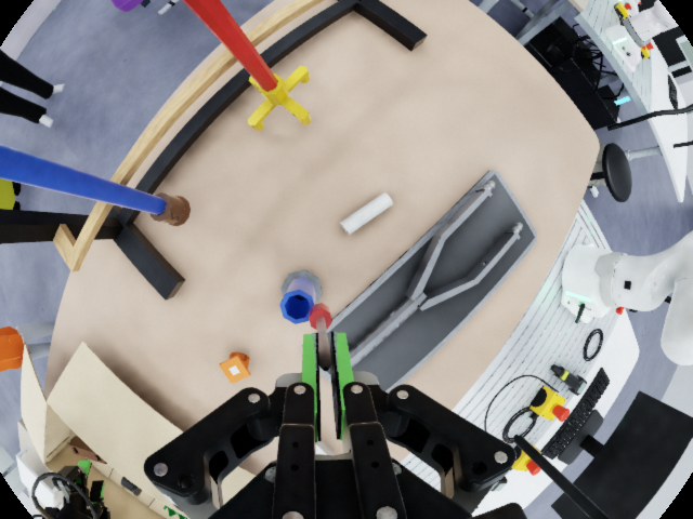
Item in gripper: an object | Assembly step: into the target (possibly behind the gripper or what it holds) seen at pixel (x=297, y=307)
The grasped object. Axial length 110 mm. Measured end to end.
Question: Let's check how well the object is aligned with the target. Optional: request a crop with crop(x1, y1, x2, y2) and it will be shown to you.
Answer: crop(260, 240, 370, 350)
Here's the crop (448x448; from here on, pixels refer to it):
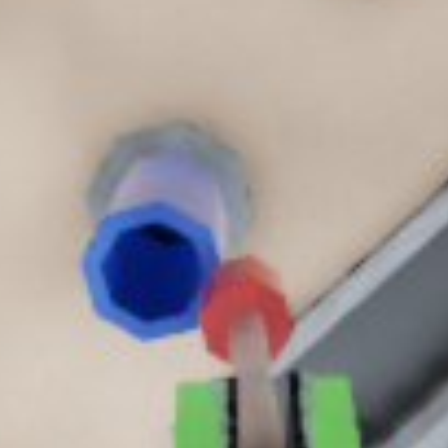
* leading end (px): (243, 297)
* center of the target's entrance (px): (152, 272)
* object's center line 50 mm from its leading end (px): (251, 371)
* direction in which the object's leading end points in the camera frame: [-0.12, -0.07, 0.99]
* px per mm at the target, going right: 4.6
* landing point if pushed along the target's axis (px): (243, 294)
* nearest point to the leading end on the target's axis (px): (151, 276)
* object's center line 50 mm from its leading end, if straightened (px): (248, 373)
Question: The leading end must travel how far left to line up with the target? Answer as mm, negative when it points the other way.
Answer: 19.8
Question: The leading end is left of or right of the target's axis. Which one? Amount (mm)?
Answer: right, 19.8 mm
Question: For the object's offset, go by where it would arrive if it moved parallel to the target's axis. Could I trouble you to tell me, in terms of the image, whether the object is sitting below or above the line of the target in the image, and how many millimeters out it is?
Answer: Below, 5.0 mm
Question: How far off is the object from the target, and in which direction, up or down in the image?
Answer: 5.0 mm down
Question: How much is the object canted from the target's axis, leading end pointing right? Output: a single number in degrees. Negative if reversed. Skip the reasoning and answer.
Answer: 0
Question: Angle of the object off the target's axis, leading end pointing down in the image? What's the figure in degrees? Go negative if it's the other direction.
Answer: 0
